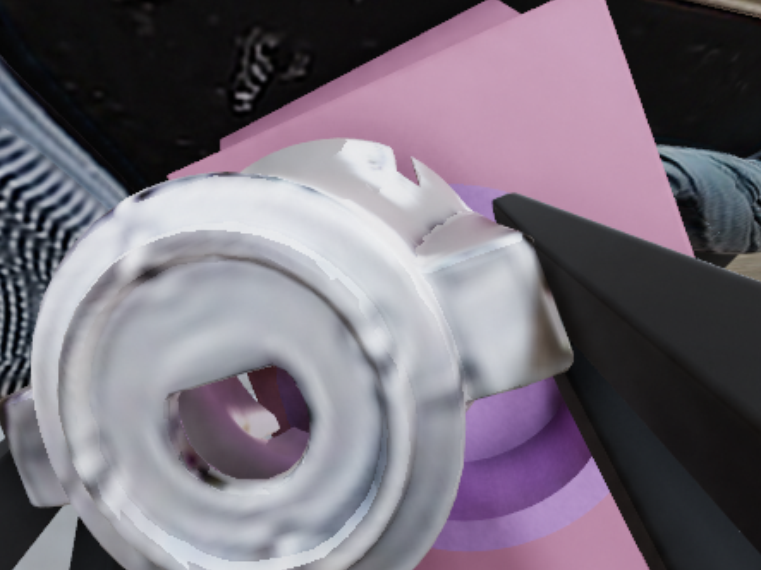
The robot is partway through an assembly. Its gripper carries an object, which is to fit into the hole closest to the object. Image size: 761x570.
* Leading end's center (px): (342, 298)
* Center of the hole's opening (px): (450, 375)
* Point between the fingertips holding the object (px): (299, 315)
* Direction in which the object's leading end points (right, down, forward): [0.16, -0.12, 0.98]
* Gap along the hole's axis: 8 mm
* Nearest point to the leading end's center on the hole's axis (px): (451, 389)
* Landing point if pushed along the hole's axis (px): (349, 291)
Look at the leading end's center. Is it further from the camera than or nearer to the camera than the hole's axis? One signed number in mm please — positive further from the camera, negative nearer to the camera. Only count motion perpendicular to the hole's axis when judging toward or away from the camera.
-12
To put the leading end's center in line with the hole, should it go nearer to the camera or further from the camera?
Further
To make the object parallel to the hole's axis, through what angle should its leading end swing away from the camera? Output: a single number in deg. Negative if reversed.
0.6
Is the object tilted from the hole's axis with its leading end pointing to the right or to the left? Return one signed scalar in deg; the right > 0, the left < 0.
0.1
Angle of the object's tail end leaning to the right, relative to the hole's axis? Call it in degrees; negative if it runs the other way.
-0.1
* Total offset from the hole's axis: 29 mm
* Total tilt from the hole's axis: 0.6 degrees
